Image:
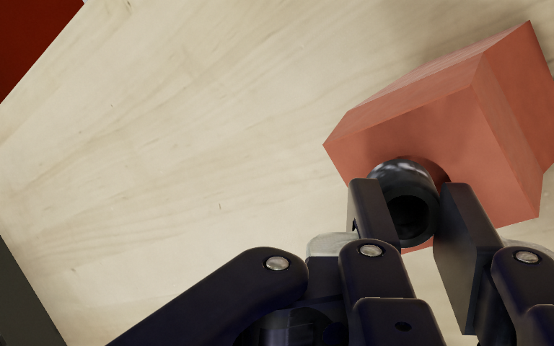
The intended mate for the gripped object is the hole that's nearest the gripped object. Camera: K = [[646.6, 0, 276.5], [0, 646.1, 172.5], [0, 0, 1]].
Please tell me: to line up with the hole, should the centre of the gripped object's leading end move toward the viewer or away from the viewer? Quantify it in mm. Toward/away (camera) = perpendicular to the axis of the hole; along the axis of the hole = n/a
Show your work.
Leading end at x=397, y=191, hole at x=412, y=190
Gap along the axis ≈ 7.0 mm
Pushed straight in, it lands at x=403, y=179
Its miss has a component of 6.0 px toward the viewer
Scale that way ≈ 2.87 px/mm
Offset = 6.0 / 2.87 = 2.1 mm
So: 2.1 mm away

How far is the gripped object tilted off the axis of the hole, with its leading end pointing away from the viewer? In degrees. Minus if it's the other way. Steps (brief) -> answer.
Leading end at x=397, y=191
10 mm back along its center line: x=402, y=206
If it were straight, that would be at x=389, y=209
The difference has a component of 6.5 px toward the viewer
At about 3.02 px/mm, that's 6.5 / 3.02 = 2.2 mm
Its tail end leans asin(2.2 / 10) = 13° that way, so its leading end points away from the viewer
So: 13

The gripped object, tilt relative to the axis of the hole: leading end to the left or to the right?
left

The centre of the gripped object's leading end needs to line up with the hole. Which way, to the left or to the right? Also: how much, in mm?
3.9 mm right

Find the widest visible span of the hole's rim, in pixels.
81

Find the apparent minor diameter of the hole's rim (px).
67

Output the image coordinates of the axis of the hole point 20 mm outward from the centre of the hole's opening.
x=397, y=226
